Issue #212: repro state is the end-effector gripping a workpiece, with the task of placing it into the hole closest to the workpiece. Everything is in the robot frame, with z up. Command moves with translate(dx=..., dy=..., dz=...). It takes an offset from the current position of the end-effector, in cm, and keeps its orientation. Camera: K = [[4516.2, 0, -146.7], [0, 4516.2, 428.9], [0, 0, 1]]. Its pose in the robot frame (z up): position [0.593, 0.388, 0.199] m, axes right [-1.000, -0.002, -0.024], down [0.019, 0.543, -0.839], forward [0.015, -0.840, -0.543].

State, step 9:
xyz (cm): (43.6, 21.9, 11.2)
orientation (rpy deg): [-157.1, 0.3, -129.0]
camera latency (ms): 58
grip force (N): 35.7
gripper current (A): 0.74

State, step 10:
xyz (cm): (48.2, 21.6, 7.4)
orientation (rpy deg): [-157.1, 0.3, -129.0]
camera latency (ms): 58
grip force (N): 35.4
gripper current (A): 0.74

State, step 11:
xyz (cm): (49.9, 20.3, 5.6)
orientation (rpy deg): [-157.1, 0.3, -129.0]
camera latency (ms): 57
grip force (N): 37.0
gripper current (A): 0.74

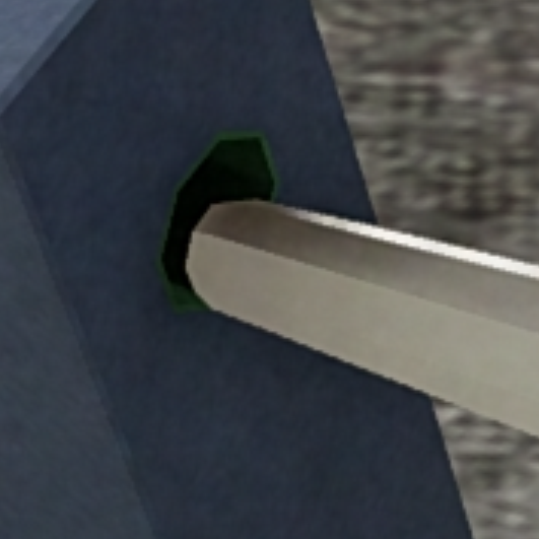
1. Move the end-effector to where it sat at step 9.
translate(dx=-6.3, dy=1.6, dz=5.6)
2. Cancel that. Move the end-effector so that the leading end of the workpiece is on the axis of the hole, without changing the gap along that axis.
translate(dx=-0.1, dy=-0.1, dz=0.1)
